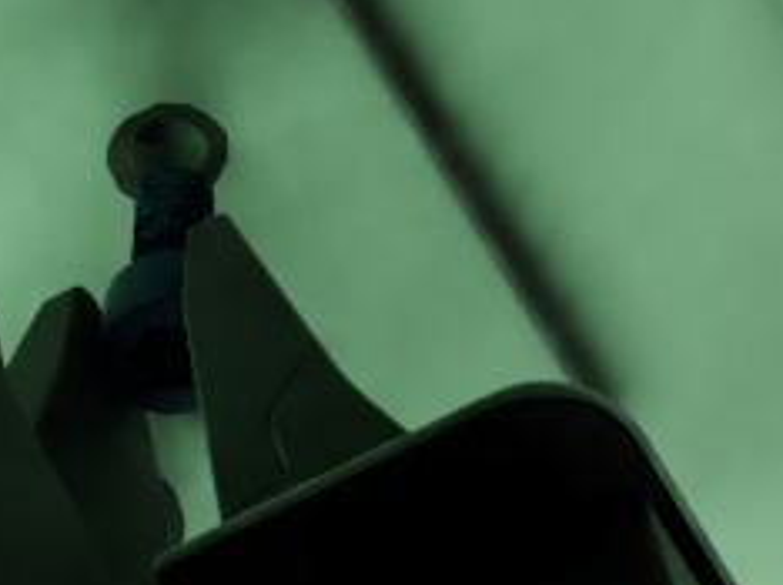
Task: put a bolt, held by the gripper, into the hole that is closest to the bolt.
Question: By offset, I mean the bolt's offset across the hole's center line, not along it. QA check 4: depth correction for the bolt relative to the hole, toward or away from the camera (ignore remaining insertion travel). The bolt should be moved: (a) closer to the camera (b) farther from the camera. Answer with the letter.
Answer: a
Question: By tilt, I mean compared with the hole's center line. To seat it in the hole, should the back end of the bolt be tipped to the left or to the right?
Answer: right
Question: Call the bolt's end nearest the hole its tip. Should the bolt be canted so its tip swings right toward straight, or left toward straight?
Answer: Left
